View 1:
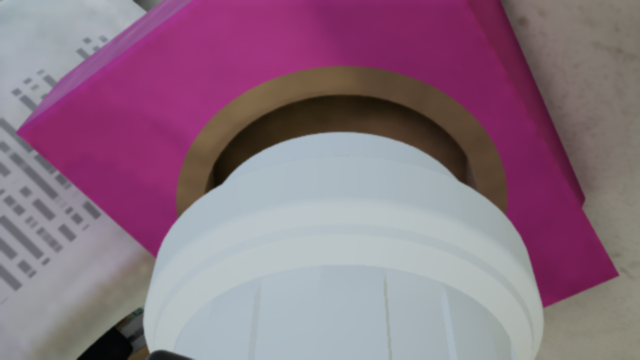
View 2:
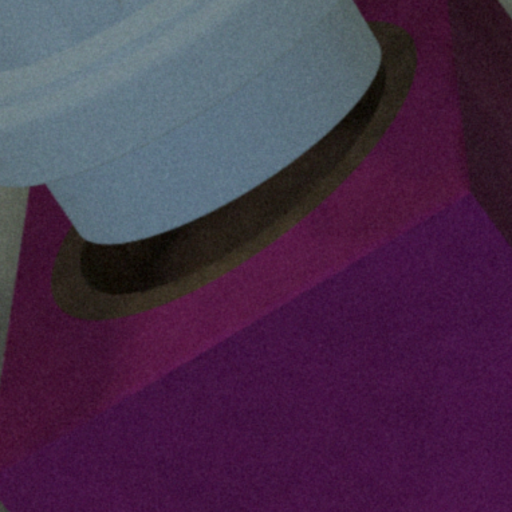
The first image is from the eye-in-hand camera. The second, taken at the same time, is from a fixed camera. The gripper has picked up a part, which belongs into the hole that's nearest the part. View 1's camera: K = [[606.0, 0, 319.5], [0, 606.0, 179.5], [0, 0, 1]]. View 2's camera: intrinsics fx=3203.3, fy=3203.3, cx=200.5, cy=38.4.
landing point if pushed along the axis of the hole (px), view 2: [240, 154]
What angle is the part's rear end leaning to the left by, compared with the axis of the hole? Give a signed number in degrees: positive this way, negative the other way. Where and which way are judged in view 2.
-5
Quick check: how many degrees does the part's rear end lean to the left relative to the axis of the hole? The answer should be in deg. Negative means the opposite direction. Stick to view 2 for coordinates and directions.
-5
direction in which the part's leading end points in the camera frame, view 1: [0.02, -0.64, 0.77]
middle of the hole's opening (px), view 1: [341, 218]
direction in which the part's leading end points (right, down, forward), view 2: [0.51, 0.81, 0.28]
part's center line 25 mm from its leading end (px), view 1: [341, 335]
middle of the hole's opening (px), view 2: [231, 166]
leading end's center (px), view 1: [340, 239]
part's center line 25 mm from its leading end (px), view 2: [148, 12]
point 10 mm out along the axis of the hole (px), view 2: [196, 120]
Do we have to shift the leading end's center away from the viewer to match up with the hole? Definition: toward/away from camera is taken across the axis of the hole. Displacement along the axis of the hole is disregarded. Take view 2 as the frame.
no
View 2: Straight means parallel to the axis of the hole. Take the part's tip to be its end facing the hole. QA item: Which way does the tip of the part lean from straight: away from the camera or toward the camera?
The tip leans 3° toward the camera.
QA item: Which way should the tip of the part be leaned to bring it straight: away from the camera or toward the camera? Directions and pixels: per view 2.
The tip should be leaned 3° away from the camera.
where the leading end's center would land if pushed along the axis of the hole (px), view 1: [340, 229]
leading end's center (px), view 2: [228, 137]
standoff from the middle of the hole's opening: 3.6 mm
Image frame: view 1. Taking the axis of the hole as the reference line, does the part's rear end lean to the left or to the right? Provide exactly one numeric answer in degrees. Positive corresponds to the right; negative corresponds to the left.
-1
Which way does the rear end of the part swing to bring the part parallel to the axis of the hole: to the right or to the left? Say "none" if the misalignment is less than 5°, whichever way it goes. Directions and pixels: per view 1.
none
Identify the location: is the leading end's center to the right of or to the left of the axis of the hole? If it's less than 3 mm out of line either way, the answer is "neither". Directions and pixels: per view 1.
neither
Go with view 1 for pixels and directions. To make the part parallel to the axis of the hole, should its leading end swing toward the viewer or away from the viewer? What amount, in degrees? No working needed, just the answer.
away, 5°
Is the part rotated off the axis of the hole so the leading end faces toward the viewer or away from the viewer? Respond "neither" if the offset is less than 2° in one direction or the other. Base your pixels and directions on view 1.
toward
